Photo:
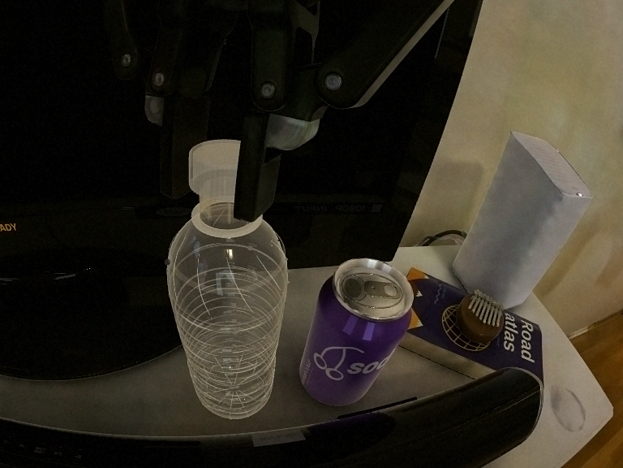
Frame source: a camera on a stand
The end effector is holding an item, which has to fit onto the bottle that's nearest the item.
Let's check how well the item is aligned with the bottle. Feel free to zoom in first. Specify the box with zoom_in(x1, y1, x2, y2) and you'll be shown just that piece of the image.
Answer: zoom_in(190, 130, 300, 240)
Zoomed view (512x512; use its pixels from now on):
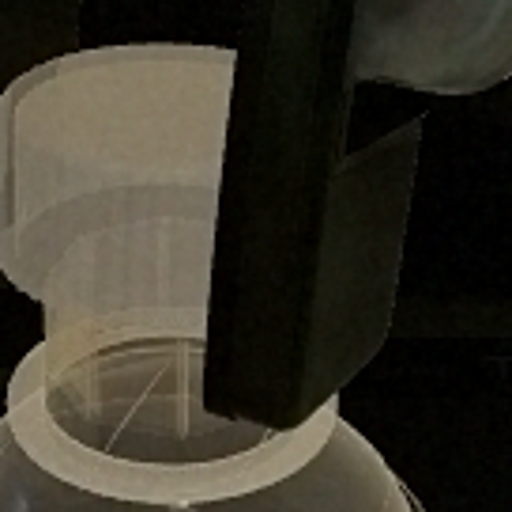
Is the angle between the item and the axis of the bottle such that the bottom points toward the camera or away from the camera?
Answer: Toward
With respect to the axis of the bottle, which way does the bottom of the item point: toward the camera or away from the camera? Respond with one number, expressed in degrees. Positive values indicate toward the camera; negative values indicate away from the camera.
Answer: +2
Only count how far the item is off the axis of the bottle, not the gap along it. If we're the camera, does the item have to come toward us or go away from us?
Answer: away from us
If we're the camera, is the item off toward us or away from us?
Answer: toward us
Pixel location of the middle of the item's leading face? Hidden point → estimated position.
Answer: (165, 245)
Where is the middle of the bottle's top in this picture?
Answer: (172, 275)
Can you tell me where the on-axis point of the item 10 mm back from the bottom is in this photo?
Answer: (169, 136)
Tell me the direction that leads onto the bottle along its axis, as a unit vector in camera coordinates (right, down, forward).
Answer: [-0.16, 0.79, 0.59]
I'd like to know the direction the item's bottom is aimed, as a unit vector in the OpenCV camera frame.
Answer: [-0.16, 0.81, 0.56]
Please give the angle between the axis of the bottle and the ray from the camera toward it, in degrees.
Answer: 61 deg
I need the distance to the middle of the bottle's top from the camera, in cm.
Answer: 13.6 cm
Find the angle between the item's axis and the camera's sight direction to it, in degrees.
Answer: 64 deg
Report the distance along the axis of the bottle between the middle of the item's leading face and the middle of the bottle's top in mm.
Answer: 6.6 mm
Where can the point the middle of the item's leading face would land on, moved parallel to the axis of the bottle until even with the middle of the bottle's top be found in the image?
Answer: (164, 312)
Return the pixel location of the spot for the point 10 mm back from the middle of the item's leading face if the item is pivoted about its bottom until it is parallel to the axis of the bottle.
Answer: (168, 137)
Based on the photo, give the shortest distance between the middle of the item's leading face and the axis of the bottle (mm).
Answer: 6.7 mm
